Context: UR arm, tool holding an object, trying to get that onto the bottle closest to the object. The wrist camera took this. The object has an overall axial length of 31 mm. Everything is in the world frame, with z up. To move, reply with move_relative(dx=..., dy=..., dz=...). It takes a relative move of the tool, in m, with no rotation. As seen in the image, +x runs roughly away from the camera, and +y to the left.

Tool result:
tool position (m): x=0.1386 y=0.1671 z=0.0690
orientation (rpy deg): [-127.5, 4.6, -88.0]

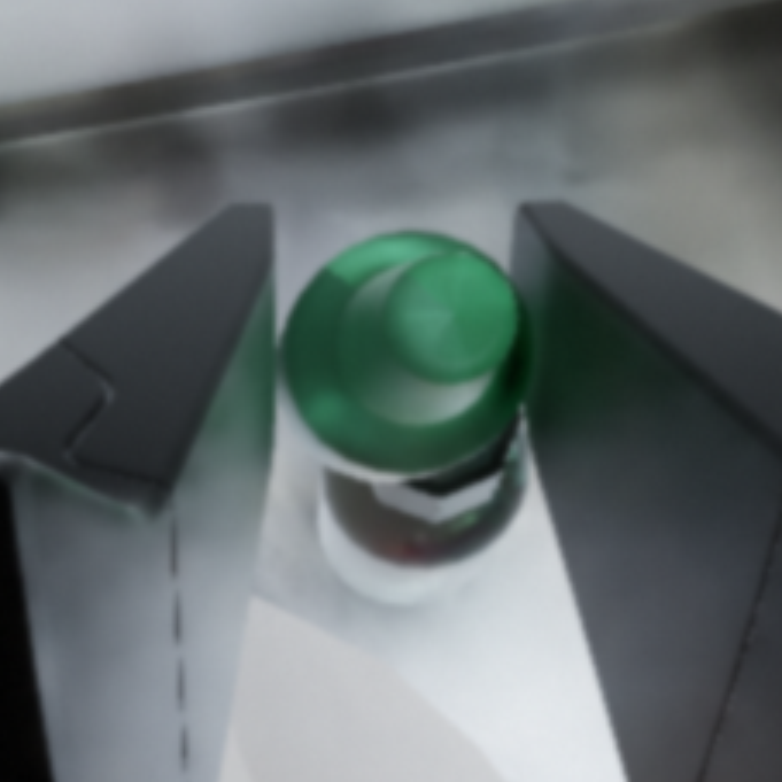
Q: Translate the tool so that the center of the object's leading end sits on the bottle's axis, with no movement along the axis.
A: move_relative(dx=-0.0011, dy=-0.0046, dz=0.0000)
